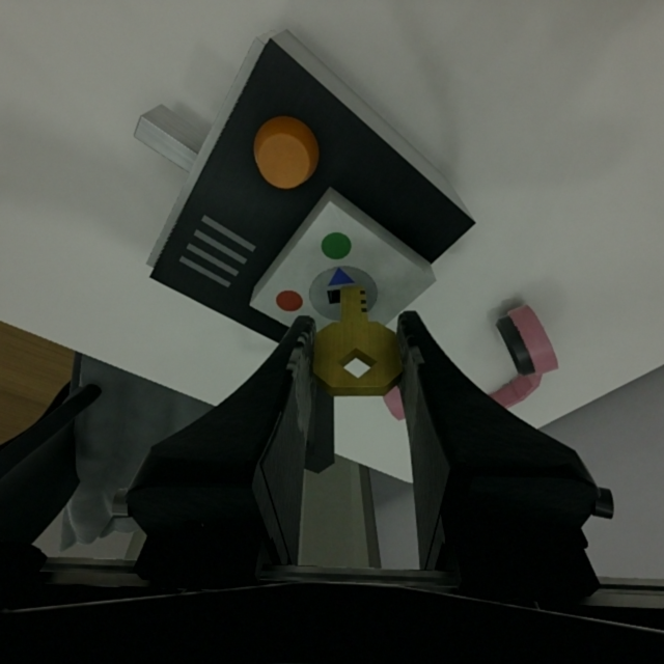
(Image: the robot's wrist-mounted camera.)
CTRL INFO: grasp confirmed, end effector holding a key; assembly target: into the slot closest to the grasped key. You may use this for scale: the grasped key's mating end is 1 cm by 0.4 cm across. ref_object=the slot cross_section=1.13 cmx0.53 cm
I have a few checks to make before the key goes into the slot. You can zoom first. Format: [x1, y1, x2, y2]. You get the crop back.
[300, 250, 420, 370]
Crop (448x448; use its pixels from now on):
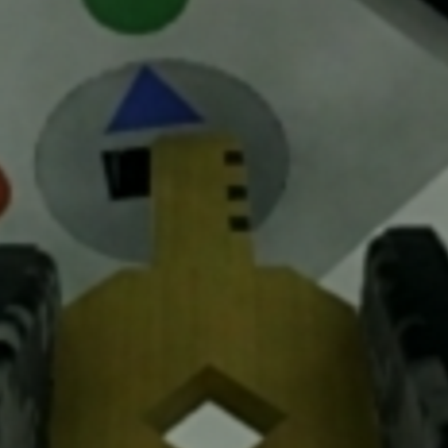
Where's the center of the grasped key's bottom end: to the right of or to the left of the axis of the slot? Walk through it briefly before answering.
Leading end at (195,139), slot at (161,169)
Gap along the axis ≈ 5.4 mm
Pushed straight in, it lands at (193,111)
Its miss has a component of 34.7 px to the right
Scale that way ≈ 8.67 px/mm
Offset = 34.7 / 8.67 = 4.0 mm
Final answer: Right
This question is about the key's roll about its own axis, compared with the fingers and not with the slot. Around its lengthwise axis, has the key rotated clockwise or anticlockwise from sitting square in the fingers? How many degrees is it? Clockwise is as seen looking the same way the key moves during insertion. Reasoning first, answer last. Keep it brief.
Across its leading end, its midline runs from (154,140) to (235,138)
Square in the fingers, that would run from (154,141) to (236,137)
So it's rolled about 2° clockwise
Final answer: Clockwise, 2°
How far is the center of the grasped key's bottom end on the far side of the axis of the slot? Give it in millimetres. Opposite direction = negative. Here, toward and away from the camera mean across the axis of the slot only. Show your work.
Leading end at (195,139), slot at (161,169)
Gap along the axis ≈ 5.4 mm
Pushed straight in, it lands at (193,111)
Its miss has a component of 56.0 px nearer to the camera
Scale that way ≈ 7.13 px/mm
Offset = 56.0 / 7.13 = 7.9 mm
Final answer: -7.9
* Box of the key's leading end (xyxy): [154, 127, 236, 151]
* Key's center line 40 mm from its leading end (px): (210,403)
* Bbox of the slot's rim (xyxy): [106, 142, 215, 196]
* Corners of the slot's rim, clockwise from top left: (106,155), (209,142), (215,184), (114,196)
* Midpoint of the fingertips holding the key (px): (210,342)
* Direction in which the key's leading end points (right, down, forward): [0.01, -0.68, 0.74]
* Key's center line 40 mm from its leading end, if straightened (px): (213,400)
